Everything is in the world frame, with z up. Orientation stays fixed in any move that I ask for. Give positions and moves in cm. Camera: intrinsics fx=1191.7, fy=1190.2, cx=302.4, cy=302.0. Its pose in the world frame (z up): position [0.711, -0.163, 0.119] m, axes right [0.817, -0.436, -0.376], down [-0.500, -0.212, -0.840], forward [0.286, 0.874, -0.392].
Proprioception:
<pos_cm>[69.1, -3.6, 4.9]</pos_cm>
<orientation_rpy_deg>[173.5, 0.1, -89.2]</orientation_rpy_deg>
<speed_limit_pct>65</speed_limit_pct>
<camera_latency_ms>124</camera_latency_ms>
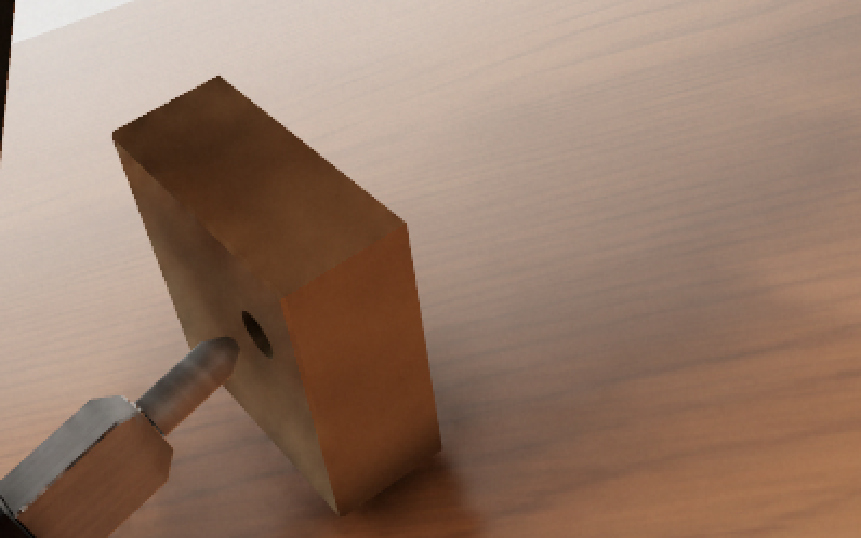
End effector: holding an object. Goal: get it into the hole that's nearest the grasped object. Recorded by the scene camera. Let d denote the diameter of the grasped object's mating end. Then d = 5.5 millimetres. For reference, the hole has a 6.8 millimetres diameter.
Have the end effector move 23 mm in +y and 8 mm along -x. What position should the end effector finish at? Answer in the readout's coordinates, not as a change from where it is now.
[68.3, -1.3, 4.9]
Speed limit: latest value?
65%
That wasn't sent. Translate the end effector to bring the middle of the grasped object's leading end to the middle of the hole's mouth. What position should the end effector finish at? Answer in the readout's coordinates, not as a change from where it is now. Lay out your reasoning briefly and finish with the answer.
Now at [69.1, -3.6, 4.9]
Move by [0.3, 0.1, -0.1]
x: 69.1 + 0.3 = 69.4
y: -3.6 + 0.1 = -3.5
z: 4.9 - 0.1 = 4.8
Final answer: [69.4, -3.5, 4.8]
